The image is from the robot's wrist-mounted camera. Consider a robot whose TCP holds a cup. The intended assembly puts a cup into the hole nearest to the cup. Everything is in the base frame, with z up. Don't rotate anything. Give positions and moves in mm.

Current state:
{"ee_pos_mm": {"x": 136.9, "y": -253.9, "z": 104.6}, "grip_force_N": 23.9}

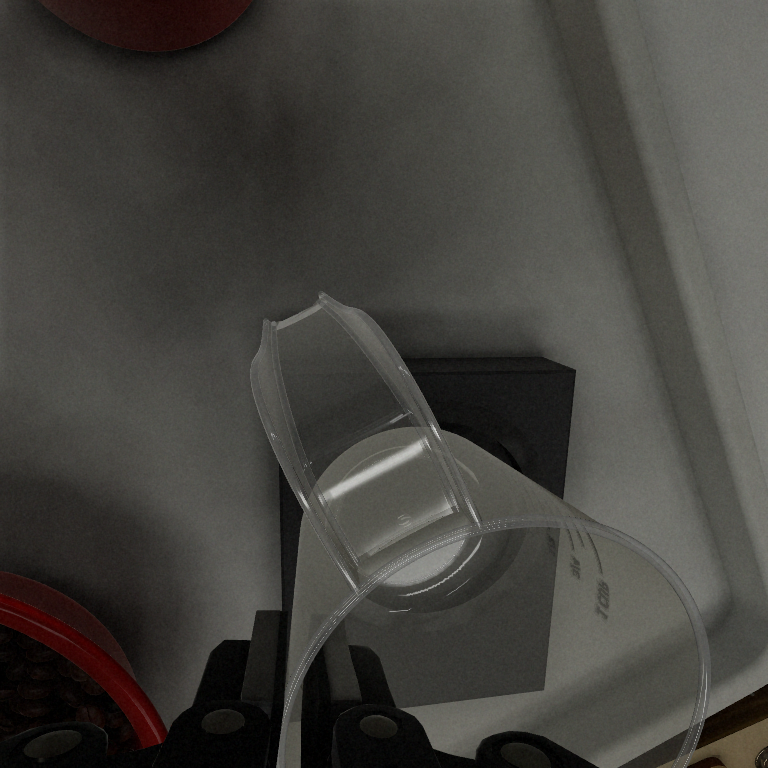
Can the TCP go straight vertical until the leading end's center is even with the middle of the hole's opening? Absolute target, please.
{"x": 136.9, "y": -253.9, "z": 93.8}
